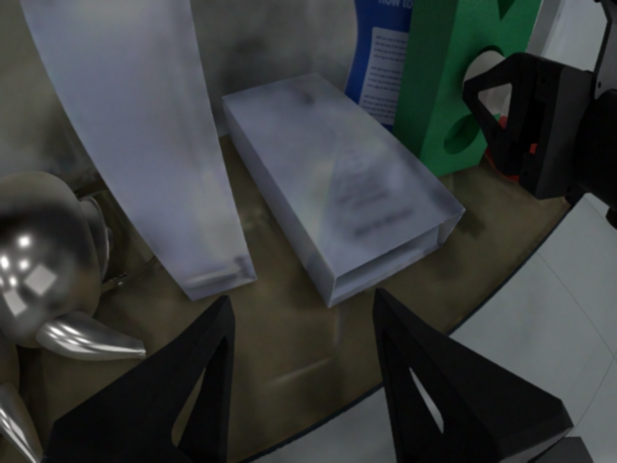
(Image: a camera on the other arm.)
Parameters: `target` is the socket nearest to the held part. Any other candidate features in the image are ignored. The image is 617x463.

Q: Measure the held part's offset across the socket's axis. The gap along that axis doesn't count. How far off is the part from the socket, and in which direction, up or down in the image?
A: 4.9 mm down

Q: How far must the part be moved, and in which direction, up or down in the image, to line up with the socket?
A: 4.9 mm up

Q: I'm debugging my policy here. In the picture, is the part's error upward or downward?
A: Downward

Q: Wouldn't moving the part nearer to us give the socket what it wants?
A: No

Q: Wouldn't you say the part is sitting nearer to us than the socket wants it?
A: Yes
